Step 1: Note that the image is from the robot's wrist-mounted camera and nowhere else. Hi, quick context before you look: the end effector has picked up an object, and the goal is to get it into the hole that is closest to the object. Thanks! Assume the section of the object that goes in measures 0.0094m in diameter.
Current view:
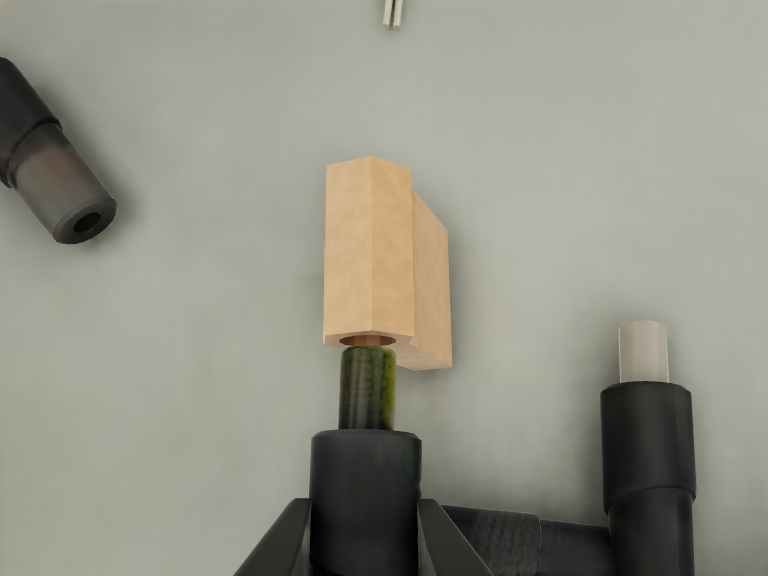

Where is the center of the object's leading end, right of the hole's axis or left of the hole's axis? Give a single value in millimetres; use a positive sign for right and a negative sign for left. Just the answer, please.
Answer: 0
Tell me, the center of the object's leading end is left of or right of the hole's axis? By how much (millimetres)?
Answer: 0 mm
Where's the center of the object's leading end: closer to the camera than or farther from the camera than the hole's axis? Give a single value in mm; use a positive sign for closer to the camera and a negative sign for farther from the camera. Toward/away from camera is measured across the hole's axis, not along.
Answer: 3
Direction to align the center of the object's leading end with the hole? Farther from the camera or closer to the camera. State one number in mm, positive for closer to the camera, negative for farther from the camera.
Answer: -3
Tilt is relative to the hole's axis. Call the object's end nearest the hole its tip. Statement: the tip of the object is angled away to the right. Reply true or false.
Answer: true
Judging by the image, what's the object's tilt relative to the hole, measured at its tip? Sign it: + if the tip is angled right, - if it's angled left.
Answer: 2°
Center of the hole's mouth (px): (367,341)
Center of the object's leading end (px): (368,350)
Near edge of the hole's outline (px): (367,334)
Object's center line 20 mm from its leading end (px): (365,473)
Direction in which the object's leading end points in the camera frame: [0.02, -0.95, 0.30]
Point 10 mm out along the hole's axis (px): (367,399)
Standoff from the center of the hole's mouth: 2 mm
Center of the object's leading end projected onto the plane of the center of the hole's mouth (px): (368,337)
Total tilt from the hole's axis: 2°
